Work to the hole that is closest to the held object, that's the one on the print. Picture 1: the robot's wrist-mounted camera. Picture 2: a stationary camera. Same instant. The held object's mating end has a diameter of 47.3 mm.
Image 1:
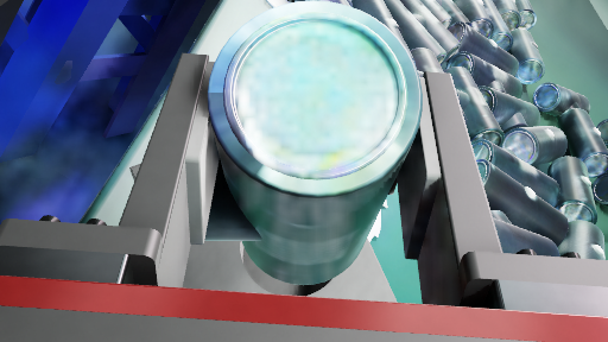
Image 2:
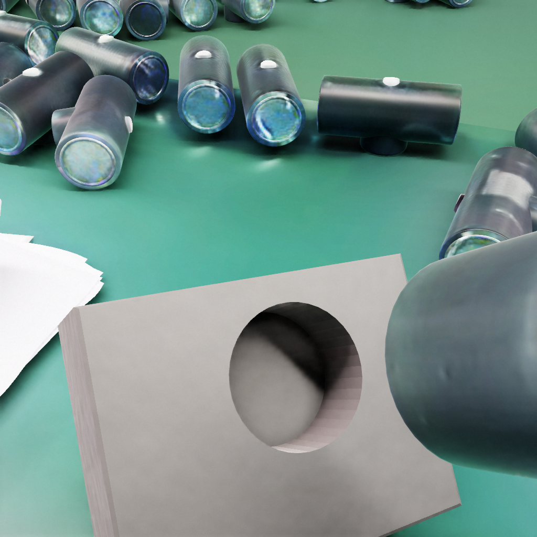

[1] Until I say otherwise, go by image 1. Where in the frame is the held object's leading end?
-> (303, 221)
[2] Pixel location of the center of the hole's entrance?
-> (292, 245)
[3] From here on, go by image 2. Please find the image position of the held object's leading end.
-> (467, 359)
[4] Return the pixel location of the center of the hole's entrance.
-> (298, 375)
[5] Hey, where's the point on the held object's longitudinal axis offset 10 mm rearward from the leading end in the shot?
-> (500, 357)
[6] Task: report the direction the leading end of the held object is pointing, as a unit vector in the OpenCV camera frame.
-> [-0.40, 0.18, 0.90]
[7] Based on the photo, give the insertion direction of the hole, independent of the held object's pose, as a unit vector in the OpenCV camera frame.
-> [-0.40, 0.19, 0.89]
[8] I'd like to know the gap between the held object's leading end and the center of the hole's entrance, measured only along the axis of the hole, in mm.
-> 70.6
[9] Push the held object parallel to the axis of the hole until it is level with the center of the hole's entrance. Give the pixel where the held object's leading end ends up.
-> (319, 372)
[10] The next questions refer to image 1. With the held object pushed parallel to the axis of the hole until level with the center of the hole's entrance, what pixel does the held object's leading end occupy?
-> (297, 261)
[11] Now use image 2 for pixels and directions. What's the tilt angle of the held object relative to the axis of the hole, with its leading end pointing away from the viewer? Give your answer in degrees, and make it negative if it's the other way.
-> 0
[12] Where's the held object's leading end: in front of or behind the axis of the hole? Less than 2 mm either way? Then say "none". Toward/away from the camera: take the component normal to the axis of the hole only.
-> behind
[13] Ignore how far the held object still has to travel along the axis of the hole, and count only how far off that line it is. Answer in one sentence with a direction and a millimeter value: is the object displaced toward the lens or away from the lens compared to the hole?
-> It is displaced 7.9 mm away from the lens.
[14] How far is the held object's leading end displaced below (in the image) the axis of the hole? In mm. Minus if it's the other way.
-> -0.5
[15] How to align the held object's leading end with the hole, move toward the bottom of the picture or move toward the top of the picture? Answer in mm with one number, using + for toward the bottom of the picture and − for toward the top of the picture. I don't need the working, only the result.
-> 0.5
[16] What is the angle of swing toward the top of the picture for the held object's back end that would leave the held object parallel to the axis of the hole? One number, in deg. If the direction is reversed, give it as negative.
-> 1
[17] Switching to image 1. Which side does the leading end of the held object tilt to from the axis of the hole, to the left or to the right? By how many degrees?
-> 1 deg right
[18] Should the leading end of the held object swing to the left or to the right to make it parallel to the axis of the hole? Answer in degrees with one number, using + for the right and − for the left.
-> -1
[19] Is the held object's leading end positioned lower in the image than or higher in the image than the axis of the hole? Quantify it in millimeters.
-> 7.5 mm lower
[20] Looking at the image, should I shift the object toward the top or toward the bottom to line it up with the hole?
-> Shift it toward the top of the image.
